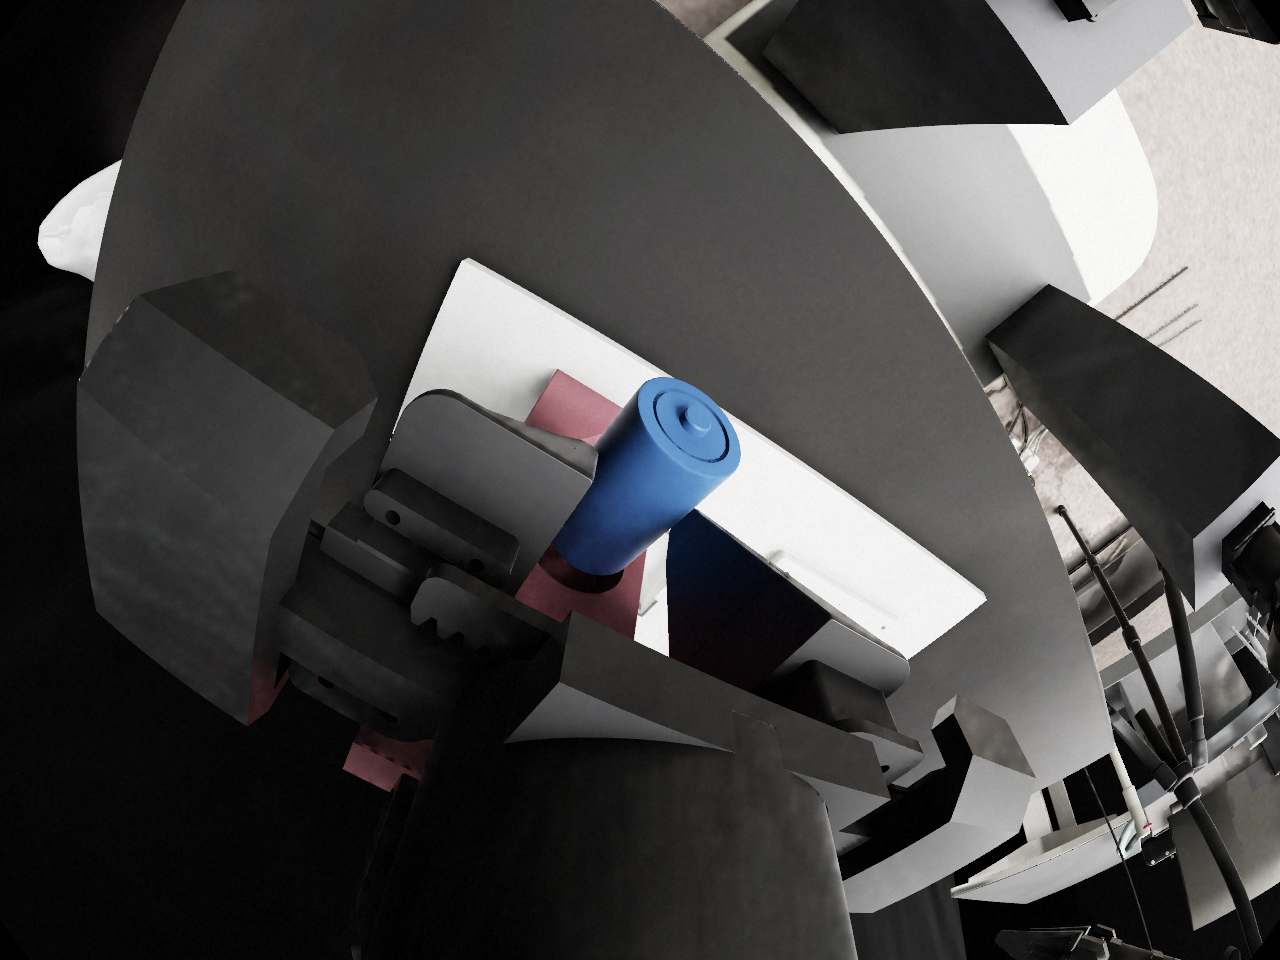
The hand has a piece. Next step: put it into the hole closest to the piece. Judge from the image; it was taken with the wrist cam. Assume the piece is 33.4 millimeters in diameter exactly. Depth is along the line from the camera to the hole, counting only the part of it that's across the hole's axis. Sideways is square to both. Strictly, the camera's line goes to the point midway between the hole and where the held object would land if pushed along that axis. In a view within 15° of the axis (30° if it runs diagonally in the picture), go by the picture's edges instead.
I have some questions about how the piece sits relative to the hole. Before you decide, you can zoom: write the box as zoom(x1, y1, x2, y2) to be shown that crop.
zoom(410, 370, 710, 670)
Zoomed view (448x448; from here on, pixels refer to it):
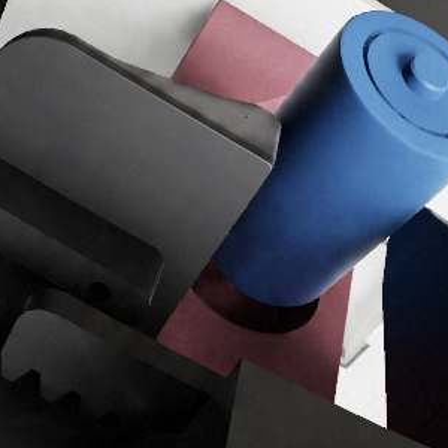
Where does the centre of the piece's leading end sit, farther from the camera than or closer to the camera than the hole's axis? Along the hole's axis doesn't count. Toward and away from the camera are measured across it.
Farther
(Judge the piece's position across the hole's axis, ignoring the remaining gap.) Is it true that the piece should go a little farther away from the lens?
No
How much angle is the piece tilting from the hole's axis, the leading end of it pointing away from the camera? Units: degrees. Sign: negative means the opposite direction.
10
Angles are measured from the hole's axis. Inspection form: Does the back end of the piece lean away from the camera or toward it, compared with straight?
The back end leans 10° toward the camera.
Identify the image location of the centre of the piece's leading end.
[269, 239]
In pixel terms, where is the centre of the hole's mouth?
[249, 263]
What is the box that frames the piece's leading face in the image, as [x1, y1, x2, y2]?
[200, 176, 333, 308]
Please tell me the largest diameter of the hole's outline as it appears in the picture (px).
166
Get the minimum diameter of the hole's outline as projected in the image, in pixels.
109
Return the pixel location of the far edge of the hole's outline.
[280, 223]
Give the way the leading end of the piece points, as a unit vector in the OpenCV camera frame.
[-0.52, 0.54, 0.66]
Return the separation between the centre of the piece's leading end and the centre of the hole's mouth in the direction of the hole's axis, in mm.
4.1
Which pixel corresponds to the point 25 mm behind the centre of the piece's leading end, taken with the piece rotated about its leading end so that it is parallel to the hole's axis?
[329, 164]
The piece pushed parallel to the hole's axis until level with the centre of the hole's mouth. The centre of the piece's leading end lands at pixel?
[260, 250]
